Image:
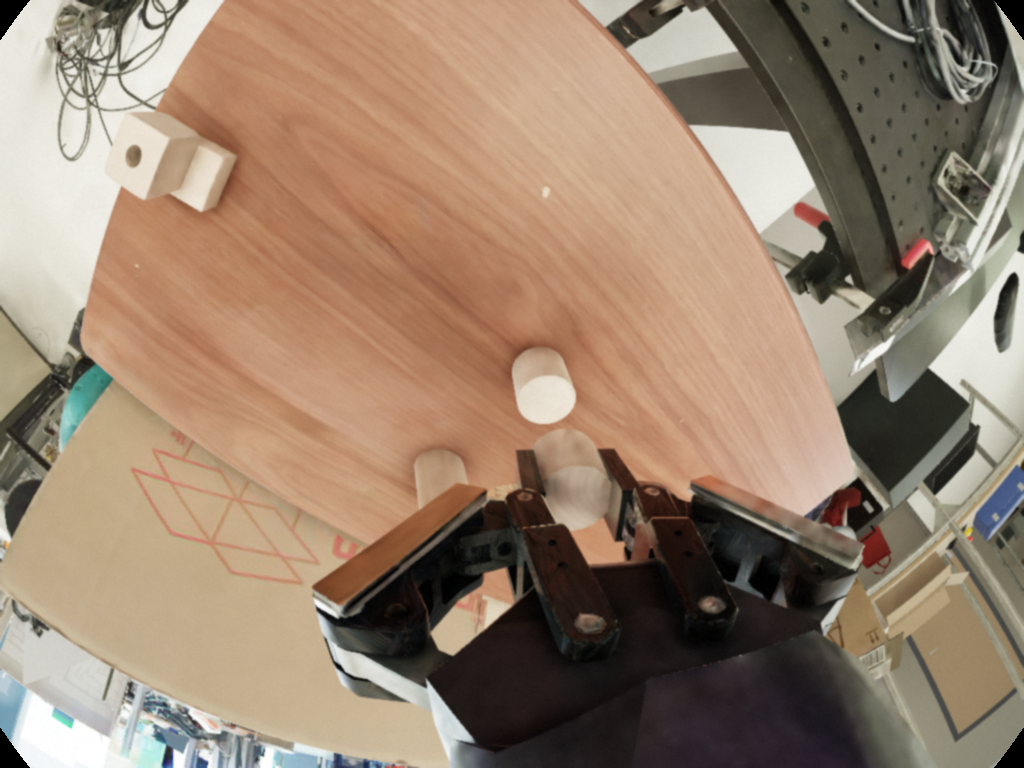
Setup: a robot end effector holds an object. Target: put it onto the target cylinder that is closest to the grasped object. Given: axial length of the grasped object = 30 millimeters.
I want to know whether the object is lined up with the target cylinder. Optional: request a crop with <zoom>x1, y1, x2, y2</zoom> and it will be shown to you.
<zoom>470, 350, 690, 570</zoom>
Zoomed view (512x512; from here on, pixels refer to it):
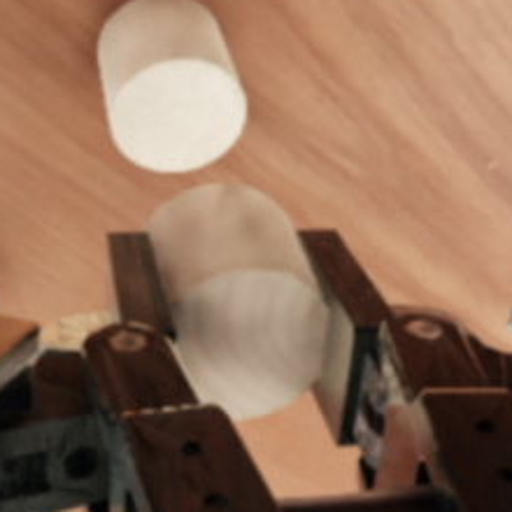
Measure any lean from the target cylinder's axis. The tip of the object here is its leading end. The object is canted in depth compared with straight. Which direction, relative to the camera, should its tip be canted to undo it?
Toward the camera
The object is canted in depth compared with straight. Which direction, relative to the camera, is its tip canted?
Away from the camera
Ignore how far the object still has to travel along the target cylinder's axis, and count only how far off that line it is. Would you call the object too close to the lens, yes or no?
No
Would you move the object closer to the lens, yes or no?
Yes
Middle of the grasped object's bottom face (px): [216, 253]
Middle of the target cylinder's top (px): [179, 118]
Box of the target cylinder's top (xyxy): [110, 59, 246, 173]
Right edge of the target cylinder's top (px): [246, 99]
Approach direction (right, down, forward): [-0.09, -0.54, 0.84]
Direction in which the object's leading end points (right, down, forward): [-0.05, -0.32, 0.94]
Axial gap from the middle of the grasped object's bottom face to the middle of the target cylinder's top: 38 mm
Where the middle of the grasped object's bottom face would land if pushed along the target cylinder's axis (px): [182, 129]
